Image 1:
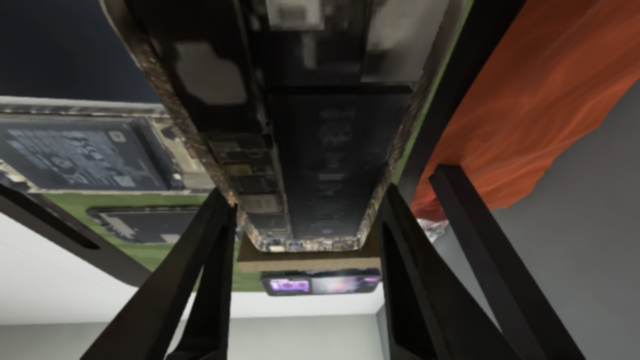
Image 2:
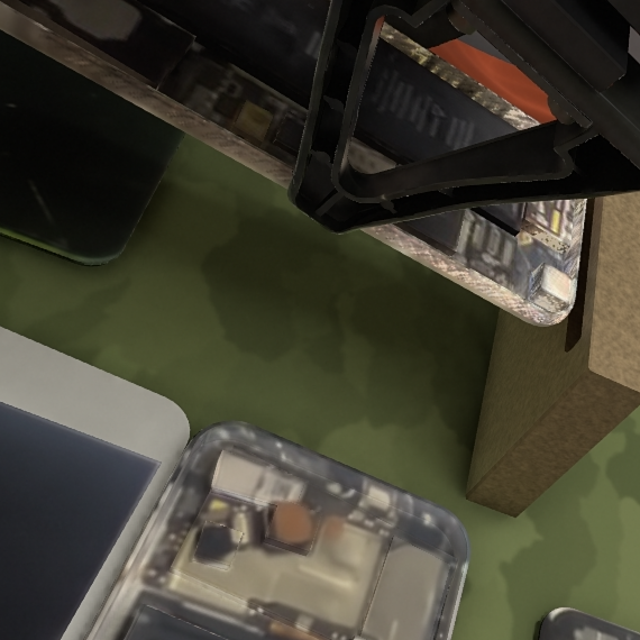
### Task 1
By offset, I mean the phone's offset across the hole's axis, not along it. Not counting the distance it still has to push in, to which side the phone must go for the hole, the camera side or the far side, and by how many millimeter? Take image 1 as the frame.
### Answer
To the far side, 2 mm.
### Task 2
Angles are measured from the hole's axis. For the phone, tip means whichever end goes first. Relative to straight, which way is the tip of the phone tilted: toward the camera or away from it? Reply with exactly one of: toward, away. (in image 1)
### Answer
away
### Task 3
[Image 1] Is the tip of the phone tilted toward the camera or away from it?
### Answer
away
